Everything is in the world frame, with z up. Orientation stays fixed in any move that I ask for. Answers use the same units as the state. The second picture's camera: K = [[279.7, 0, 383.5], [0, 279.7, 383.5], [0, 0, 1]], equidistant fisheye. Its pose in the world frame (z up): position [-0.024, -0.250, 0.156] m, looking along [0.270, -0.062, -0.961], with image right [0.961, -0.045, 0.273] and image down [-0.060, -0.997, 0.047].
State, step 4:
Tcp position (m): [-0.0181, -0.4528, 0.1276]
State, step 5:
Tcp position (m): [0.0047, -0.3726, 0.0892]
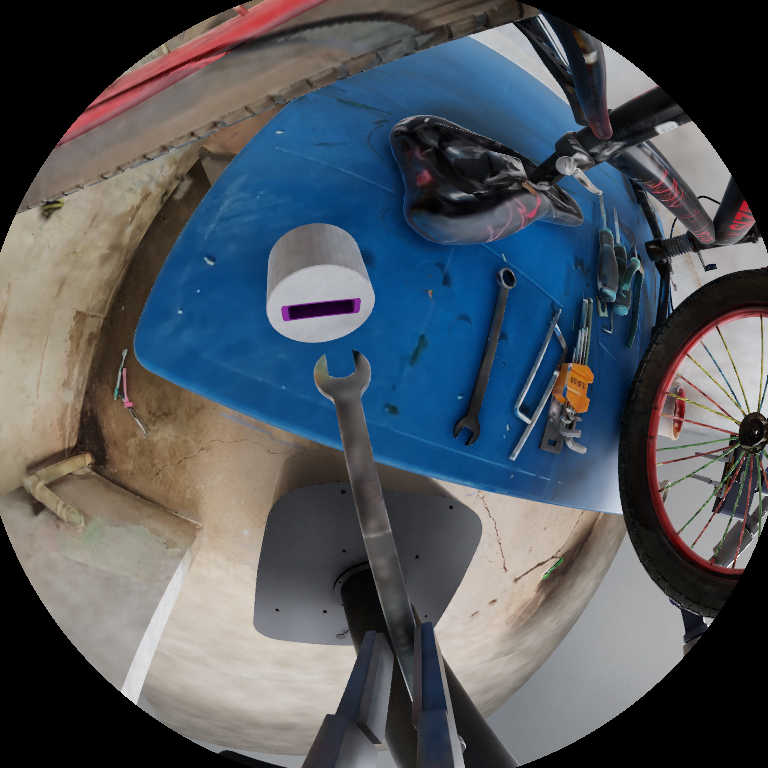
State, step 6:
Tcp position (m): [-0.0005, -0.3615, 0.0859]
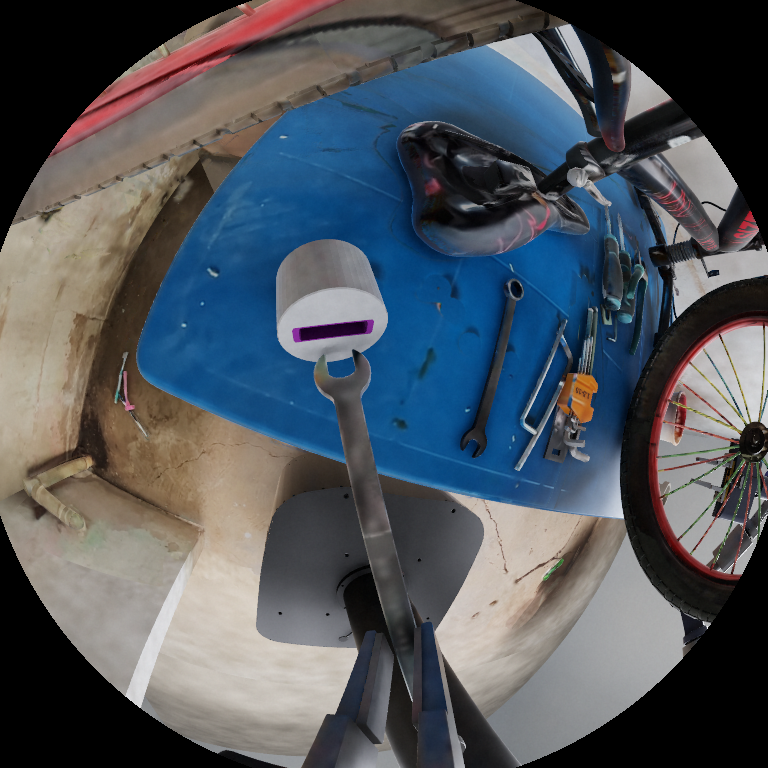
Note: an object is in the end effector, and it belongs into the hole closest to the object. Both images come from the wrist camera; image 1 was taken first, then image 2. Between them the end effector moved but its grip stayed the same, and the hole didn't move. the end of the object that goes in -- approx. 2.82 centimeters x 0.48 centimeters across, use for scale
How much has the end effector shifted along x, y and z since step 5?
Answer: [-0.0052, 0.0111, -0.0033]
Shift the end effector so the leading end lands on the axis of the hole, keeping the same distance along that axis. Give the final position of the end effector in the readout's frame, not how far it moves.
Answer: [-0.0039, -0.3530, 0.0998]
